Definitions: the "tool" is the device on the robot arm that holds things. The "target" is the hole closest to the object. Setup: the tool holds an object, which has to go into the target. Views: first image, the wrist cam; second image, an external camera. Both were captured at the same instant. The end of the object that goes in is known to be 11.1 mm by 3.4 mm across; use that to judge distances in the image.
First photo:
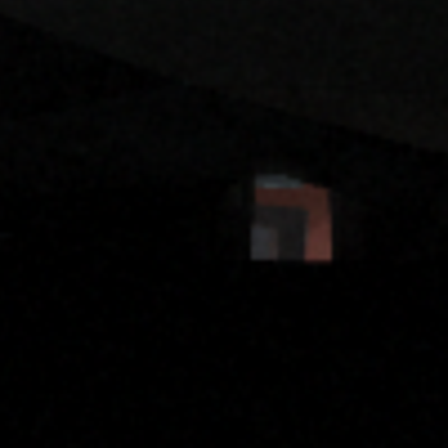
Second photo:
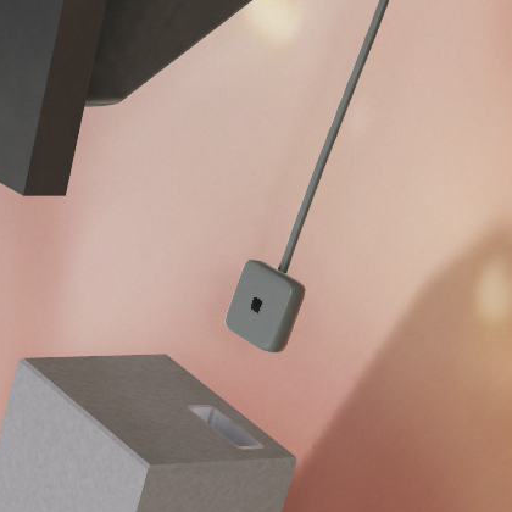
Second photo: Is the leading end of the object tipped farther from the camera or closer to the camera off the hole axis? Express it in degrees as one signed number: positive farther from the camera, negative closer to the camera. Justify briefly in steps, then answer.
If it were straight, the object would be seen about 69° from end-on
It's seen about 76° from end-on
Its rear end leans 76 - 69 = 7° farther from the camera, so its leading end points closer to the camera
=> -7
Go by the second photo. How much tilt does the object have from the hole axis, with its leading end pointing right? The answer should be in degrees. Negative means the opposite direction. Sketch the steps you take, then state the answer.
Leading end at (251, 342)
30 mm back along its center line: (325, 146)
If it were straight, that would be at (307, 147)
The difference has a component of 16.9 px right
At about 7.2 px/mm, that's 16.9 / 7.2 = 2.3 mm
Its rear end leans asin(2.3 / 30) = 4° that way, so its leading end points left
=> -4
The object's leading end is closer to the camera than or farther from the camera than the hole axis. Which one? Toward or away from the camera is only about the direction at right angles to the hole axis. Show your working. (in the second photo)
The second photo: leading end at (251, 342), hole at (225, 426)
The first photo: leading end at (255, 179), hole at (217, 239)
Let g be the gap along the axis, d the offset away from the second photo's camera, and s the offset to the right in the second photo
s ≈ 0.3 mm
In the second photo it looks 12.6 mm out along the axis: 0.93 g + 0.38 d = 12.6
In the first photo it looks 3.3 mm across the axis (right is positive): -0.75 d + 0.66 s = 3.3
Solving: g = 15.2 mm, d = -4.1 mm
=> Closer
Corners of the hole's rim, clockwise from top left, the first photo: (165, 217), (272, 229), (269, 261), (161, 249)
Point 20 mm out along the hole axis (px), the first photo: (230, 128)
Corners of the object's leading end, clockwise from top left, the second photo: (219, 325), (236, 327), (283, 358), (266, 356)
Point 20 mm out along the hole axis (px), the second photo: (261, 301)
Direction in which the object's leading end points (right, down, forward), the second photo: [-0.34, 0.91, 0.23]
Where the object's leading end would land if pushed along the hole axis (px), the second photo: (224, 437)
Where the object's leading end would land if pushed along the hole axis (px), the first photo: (244, 260)
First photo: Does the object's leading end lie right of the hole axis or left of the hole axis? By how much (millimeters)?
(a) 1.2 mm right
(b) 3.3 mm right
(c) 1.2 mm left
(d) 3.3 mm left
b
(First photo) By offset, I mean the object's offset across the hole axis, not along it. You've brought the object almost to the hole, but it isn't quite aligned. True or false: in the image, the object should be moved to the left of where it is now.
True
